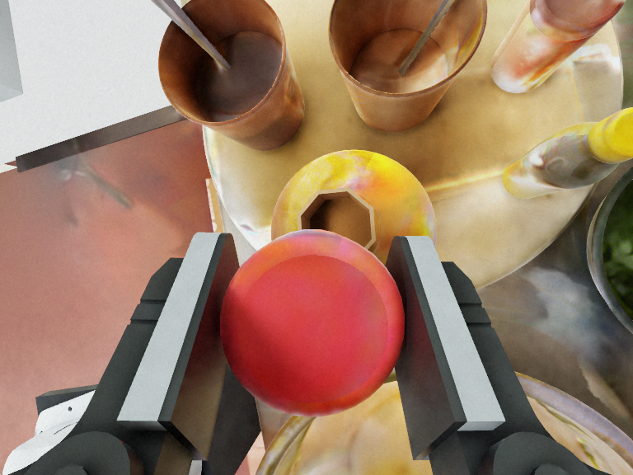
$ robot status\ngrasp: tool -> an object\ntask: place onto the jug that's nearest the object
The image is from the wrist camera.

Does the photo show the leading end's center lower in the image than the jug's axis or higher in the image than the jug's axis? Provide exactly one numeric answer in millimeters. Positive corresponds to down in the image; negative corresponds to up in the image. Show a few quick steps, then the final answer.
Leading end at (312, 299), jug at (335, 227)
Gap along the axis ≈ 35.0 mm
Pushed straight on, it lands at (331, 281)
Its miss has a component of 54.3 px down in the image
Scale that way ≈ 2.74 px/mm
Offset = 54.3 / 2.74 = 19.8 mm
Answer: 19.8

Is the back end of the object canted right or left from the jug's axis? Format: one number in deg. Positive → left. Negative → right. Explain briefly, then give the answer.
Leading end at (312, 299)
20 mm back along its center line: (313, 326)
If it were straight, that would be at (290, 318)
The difference has a component of 22.1 px right
At about 5.12 px/mm, that's 22.1 / 5.12 = 4.3 mm
Its back end leans asin(4.3 / 20) = 12° that way, so its leading end points left
Answer: -12

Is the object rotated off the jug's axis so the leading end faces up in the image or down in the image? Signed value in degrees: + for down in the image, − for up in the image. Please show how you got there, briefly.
Leading end at (312, 299)
20 mm back along its center line: (313, 326)
If it were straight, that would be at (290, 318)
The difference has a component of 7.5 px down in the image
At about 5.28 px/mm, that's 7.5 / 5.28 = 1.4 mm
Its back end leans asin(1.4 / 20) = 4° that way, so its leading end points up in the image
Answer: -4
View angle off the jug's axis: 8°
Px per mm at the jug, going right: 2.7
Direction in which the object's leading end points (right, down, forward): [-0.03, -0.06, 1.00]
